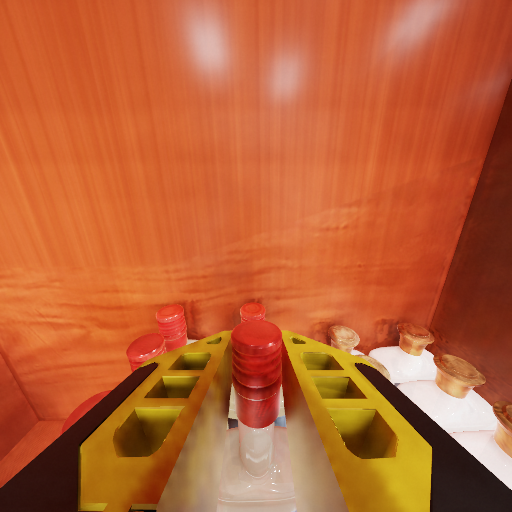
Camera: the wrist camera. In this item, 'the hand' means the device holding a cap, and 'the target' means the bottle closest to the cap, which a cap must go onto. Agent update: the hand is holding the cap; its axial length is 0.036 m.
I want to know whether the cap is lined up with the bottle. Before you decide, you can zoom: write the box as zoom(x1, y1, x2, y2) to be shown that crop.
zoom(130, 270, 360, 500)
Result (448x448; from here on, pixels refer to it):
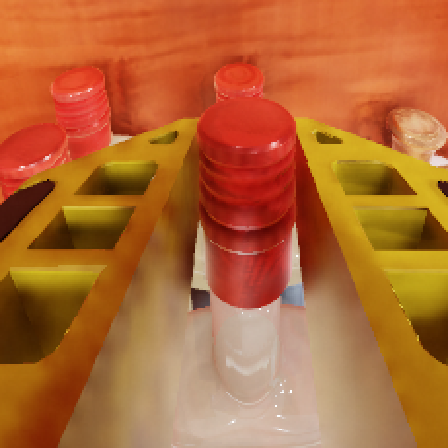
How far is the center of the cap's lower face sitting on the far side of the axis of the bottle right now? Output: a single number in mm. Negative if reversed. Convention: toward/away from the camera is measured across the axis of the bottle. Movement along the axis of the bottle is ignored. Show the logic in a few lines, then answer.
Bottom at (248, 264), bottle at (245, 273)
Gap along the axis ≈ 9.1 mm
Pushed straight on, it lands at (248, 290)
Its miss has a component of 17.0 px to the near side
Scale that way ≈ 4.6 px/mm
Offset = 17.0 / 4.6 = 3.7 mm
=> -3.7
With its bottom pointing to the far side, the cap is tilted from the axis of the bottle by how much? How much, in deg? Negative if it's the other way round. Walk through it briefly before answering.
If it were straight, the cap would be seen about 32° from end-on
It's seen about 43° from end-on
Its rear end leans 43 - 32 = 11° to the far side, so its bottom points to the near side
=> -11
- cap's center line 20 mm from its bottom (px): (247, 186)
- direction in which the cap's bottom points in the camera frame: [0.01, 0.99, 0.12]
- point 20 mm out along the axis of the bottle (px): (243, 214)
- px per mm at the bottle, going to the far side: 4.4
